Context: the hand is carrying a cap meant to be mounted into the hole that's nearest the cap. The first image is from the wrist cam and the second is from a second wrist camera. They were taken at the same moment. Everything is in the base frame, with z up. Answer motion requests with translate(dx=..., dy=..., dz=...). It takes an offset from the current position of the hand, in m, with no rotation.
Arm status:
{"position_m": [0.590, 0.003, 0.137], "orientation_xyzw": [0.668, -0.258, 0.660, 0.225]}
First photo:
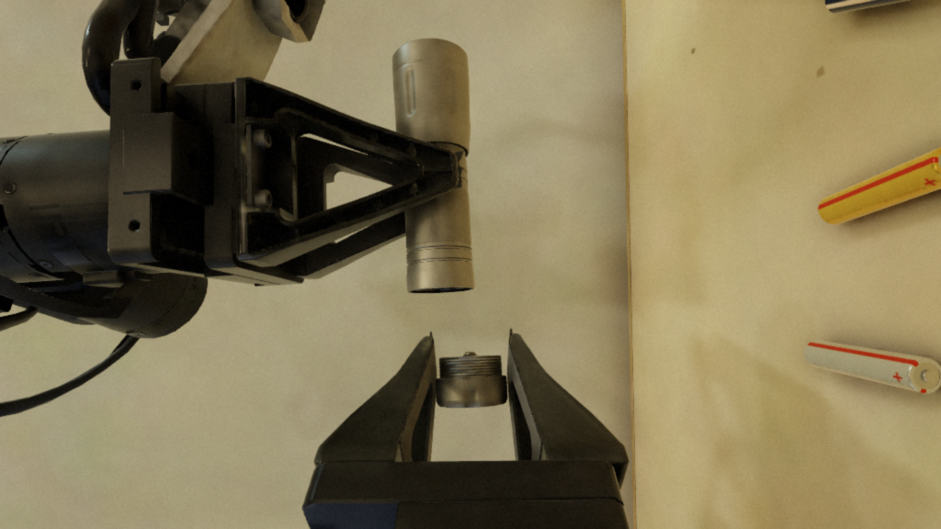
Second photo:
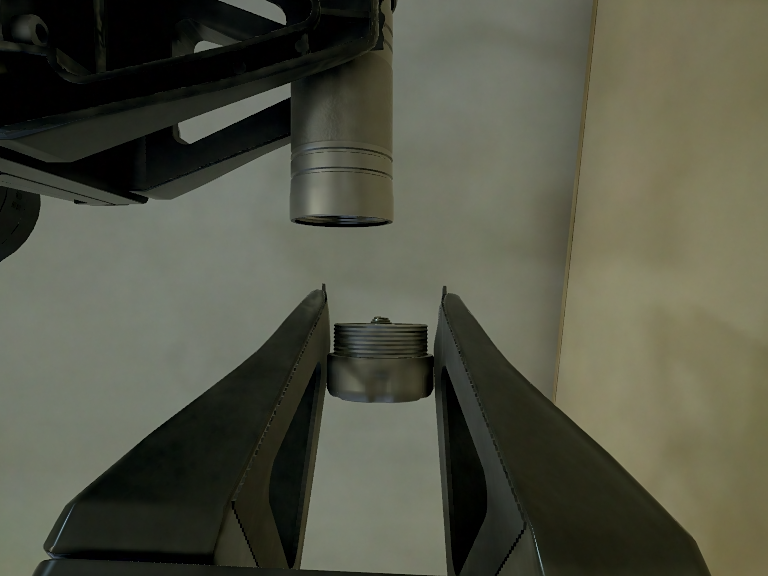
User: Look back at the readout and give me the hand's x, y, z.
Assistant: [0.590, 0.003, 0.137]
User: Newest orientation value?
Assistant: [0.668, -0.258, 0.660, 0.225]
